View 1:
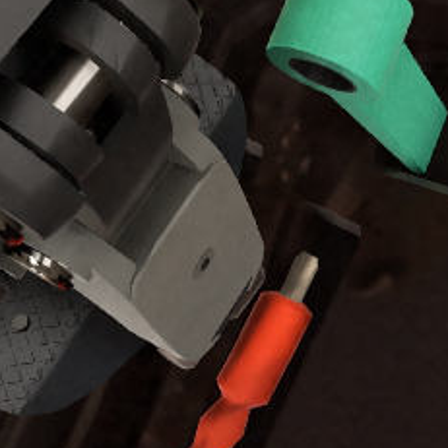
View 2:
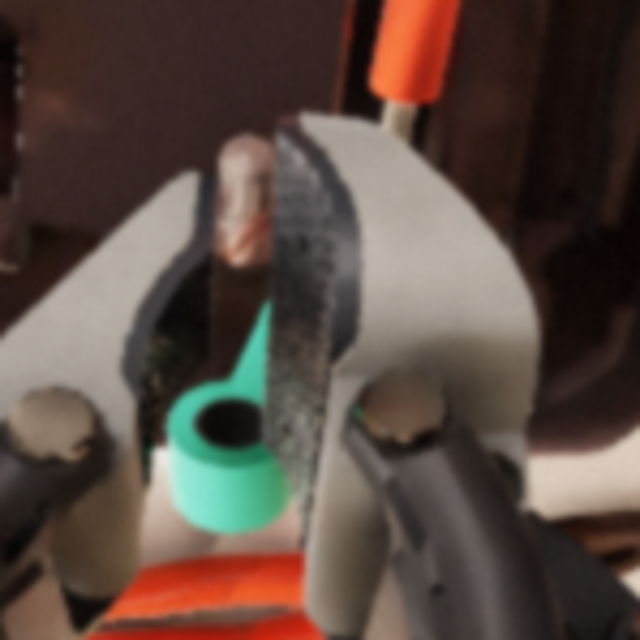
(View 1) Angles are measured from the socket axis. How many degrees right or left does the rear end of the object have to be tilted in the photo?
14° right.
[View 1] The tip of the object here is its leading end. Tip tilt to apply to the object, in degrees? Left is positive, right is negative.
+14°
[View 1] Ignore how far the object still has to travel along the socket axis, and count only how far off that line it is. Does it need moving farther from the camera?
No.
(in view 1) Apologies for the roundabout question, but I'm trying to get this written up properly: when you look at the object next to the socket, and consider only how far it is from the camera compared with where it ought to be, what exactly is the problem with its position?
It's too far from the camera
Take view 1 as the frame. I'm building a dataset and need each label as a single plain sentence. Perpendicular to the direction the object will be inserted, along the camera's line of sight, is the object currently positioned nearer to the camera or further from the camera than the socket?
It is positioned further from the camera.
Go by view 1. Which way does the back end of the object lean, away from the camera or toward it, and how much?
Toward the camera, 14 degrees.
